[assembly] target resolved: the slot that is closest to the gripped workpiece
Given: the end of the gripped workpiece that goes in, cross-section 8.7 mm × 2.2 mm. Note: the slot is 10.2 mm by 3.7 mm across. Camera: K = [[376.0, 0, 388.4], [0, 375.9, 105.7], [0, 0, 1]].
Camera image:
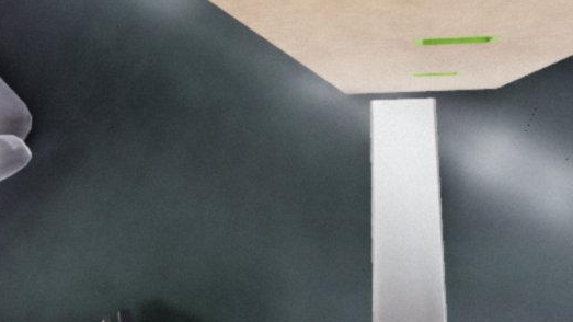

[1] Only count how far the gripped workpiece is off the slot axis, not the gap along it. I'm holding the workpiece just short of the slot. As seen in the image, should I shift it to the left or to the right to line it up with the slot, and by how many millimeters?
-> To the right, 7.8 mm

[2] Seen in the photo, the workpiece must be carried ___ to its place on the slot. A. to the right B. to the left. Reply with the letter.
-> A

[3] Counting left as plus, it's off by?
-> 7.8 mm

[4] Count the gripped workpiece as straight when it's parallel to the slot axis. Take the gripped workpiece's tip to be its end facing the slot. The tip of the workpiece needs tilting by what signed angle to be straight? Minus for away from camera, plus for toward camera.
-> +3.0°

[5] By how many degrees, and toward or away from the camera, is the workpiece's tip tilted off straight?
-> 3.0 degrees, away from the camera.

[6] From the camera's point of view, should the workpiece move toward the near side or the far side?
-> Toward the far side.

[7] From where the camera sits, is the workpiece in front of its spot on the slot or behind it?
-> in front
